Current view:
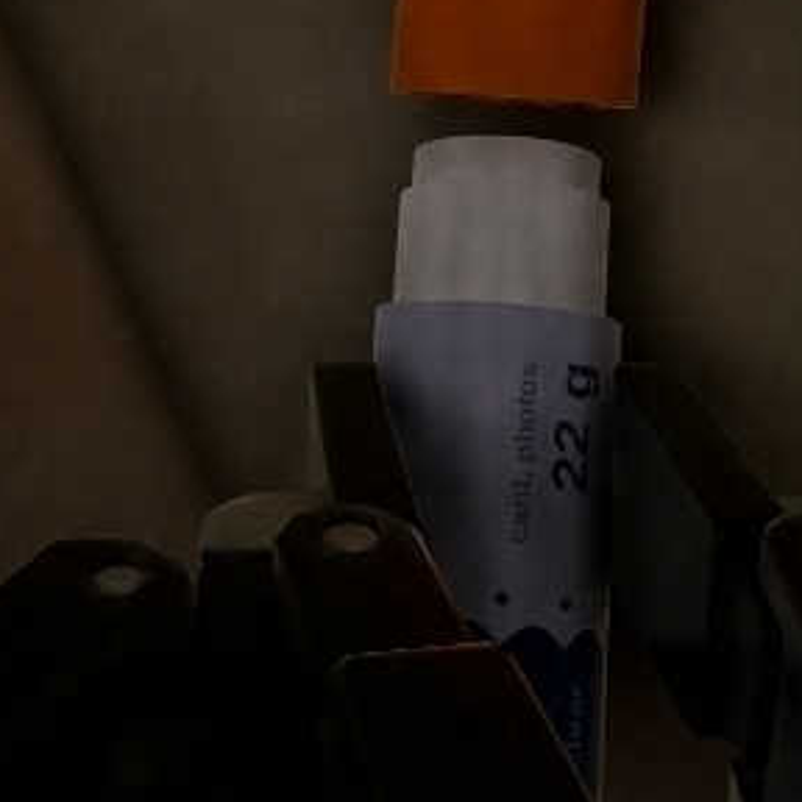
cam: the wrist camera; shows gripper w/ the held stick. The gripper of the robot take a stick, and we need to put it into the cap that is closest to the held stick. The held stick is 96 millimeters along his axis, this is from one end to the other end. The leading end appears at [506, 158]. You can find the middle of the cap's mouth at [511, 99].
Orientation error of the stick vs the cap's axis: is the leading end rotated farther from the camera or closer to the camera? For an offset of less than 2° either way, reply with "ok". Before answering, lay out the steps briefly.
If it were straight, the stick would be seen about 91° from end-on
It's seen about 77° from end-on
Its back end leans 91 - 77 = 14° closer to the camera, so its leading end points farther from the camera
=> Farther
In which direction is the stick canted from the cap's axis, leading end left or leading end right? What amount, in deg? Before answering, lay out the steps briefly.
Leading end at [506, 158]
50 mm back along its center line: [479, 613]
If it were straight, that would be at [470, 592]
The difference has a component of 10.9 px right
At about 9.2 px/mm, that's 10.9 / 9.2 = 1.2 mm
Its back end leans asin(1.2 / 50) = 1° that way, so its leading end points left
=> 1° left
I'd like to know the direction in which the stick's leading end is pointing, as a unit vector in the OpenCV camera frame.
[0.09, -0.98, 0.19]
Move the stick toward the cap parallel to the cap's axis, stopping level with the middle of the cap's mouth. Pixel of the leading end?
[511, 100]
